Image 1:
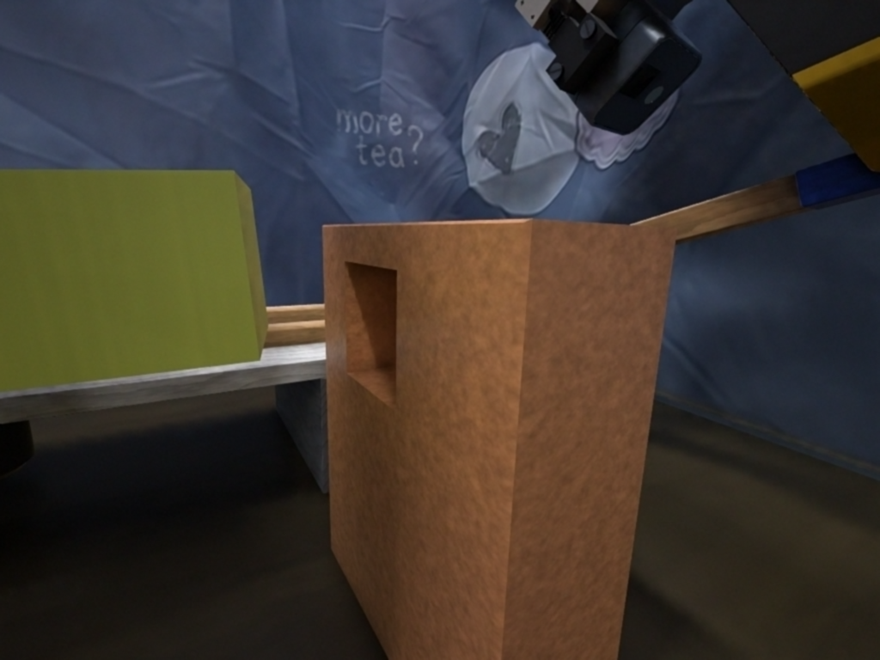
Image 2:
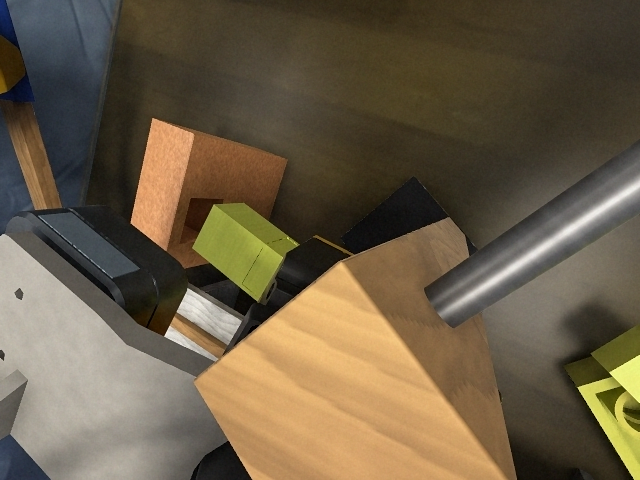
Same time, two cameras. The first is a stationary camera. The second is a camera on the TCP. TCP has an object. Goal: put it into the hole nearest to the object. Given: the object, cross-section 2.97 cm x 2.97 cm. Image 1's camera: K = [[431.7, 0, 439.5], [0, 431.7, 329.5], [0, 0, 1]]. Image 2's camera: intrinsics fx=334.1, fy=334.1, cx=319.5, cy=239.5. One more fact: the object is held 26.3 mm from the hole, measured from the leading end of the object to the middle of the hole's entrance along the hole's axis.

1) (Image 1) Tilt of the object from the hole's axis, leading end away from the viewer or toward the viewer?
Toward
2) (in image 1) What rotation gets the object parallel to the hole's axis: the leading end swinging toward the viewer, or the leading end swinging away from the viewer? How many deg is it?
14° away
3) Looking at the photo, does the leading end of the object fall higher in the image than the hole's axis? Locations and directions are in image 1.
Yes
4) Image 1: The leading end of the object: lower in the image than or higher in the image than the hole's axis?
Higher
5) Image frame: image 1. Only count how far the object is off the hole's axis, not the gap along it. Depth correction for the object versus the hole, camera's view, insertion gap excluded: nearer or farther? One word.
farther
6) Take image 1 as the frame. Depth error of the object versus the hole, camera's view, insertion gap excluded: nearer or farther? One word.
nearer
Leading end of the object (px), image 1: (254, 264)
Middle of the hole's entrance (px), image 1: (368, 329)
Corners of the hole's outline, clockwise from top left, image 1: (344, 261), (396, 270), (395, 411), (346, 373)
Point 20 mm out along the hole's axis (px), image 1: (283, 337)
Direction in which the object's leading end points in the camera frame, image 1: [0.95, -0.11, 0.30]
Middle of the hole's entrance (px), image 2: (202, 220)
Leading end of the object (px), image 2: (219, 224)
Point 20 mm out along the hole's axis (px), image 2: (225, 231)
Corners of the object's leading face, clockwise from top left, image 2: (213, 204), (243, 202), (223, 240), (192, 247)
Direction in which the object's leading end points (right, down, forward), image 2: [-0.79, -0.58, 0.21]
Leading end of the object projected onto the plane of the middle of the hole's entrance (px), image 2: (187, 208)
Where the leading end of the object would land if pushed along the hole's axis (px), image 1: (382, 263)
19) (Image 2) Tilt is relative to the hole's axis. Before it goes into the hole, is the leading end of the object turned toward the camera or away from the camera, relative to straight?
toward
